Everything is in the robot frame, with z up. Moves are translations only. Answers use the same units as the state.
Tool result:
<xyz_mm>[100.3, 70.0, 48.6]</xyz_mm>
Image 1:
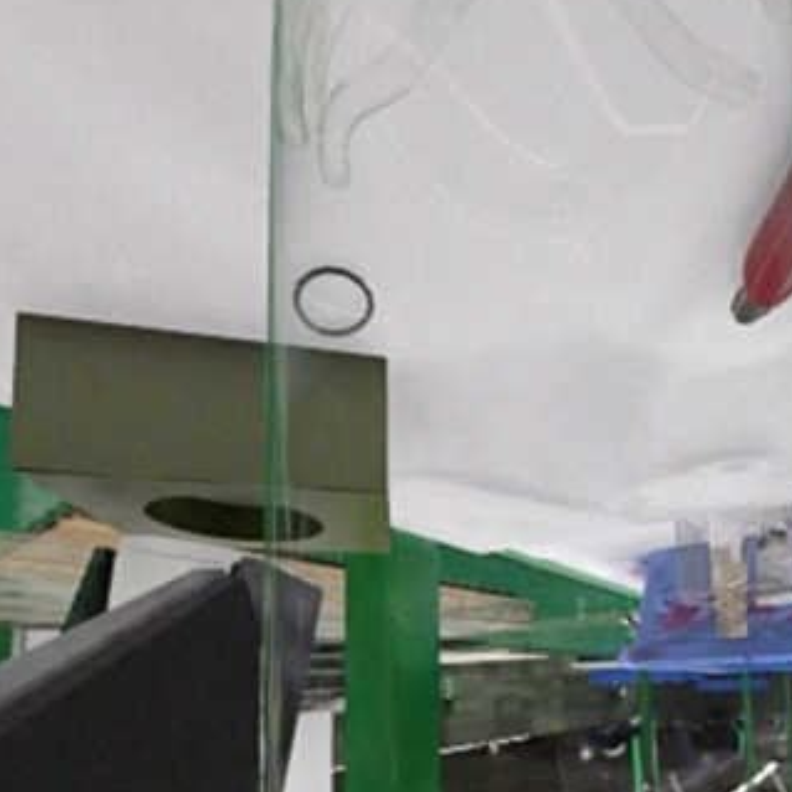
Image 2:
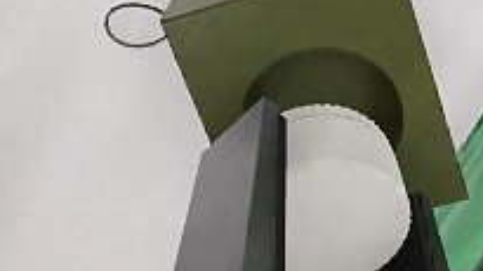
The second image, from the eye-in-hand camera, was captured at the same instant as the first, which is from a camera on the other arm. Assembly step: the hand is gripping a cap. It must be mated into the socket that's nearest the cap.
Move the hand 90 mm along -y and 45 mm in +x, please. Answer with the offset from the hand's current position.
[45.0, -90.0, 0.0]
